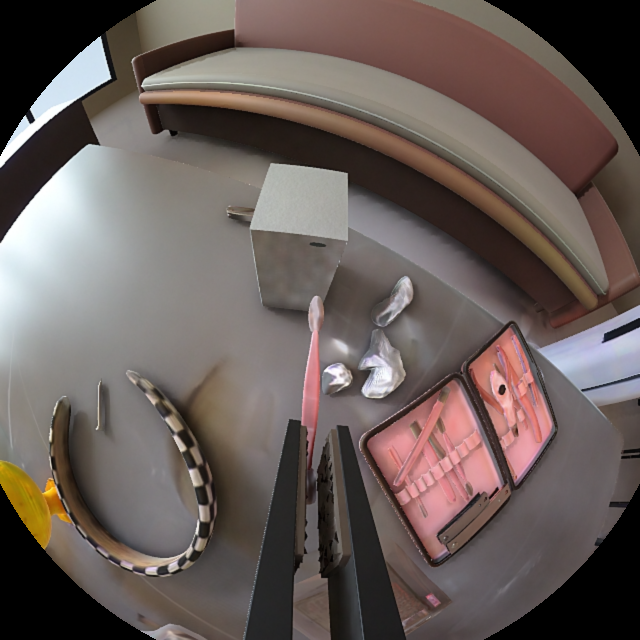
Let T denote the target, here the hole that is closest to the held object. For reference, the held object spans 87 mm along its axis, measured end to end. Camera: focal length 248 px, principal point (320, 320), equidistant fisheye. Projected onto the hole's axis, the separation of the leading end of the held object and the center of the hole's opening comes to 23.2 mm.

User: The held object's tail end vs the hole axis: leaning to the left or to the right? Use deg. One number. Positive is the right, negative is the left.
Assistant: +1.0
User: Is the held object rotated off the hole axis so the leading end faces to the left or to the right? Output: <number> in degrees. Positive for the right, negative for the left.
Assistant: -1.0
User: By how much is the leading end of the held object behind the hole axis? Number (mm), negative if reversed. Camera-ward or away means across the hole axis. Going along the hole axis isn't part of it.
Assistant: +7.0
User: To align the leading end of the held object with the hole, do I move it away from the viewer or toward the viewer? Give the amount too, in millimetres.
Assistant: 7.0 mm toward
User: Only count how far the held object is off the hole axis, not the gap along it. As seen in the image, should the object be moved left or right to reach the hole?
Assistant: Left
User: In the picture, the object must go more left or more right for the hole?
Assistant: More left
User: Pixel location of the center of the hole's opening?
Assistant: (317, 244)
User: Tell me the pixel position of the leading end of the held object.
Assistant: (317, 296)
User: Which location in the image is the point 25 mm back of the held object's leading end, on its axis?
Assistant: (314, 352)
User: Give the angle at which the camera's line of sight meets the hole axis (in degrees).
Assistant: 52.4
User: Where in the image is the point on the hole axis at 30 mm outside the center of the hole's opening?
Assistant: (313, 304)
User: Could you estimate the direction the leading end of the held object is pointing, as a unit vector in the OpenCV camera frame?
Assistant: [0.04, -0.93, 0.35]
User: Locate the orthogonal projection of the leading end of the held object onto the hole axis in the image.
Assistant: (314, 289)
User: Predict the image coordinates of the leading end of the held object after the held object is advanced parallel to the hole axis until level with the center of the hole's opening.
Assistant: (320, 253)
